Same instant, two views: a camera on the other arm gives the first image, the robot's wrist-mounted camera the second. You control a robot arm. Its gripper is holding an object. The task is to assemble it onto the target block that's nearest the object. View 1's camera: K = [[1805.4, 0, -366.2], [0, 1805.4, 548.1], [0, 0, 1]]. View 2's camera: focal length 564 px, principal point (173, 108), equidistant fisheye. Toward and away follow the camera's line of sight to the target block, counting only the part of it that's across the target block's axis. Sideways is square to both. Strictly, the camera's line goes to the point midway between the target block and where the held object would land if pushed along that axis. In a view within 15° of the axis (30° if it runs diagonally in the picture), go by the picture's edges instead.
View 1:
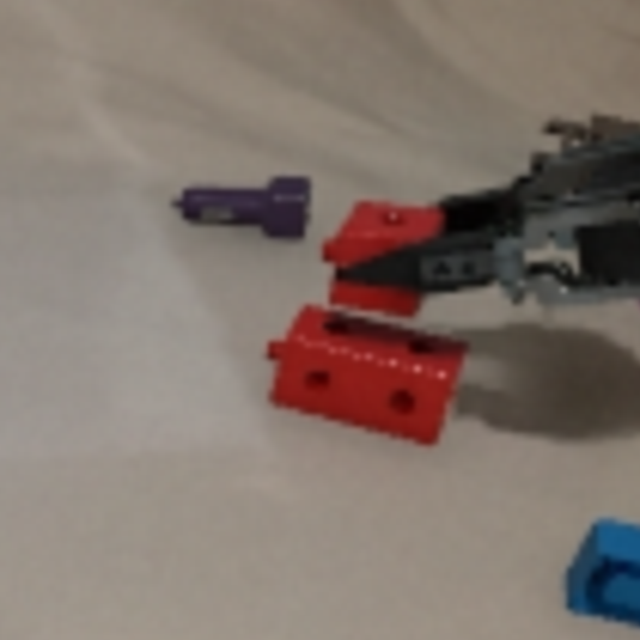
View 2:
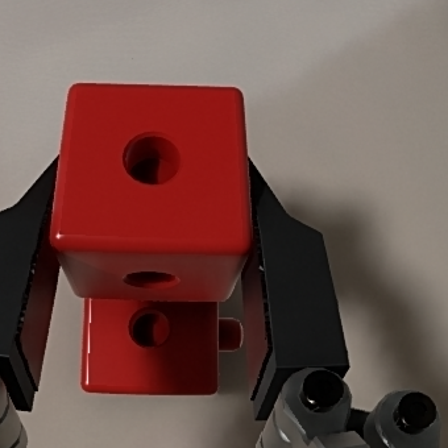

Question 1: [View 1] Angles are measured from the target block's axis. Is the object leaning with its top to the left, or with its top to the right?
Top to the left
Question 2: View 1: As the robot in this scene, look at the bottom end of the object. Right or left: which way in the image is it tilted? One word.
right
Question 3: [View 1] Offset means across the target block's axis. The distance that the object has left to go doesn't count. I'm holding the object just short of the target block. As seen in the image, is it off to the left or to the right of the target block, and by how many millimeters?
To the left, 3 mm
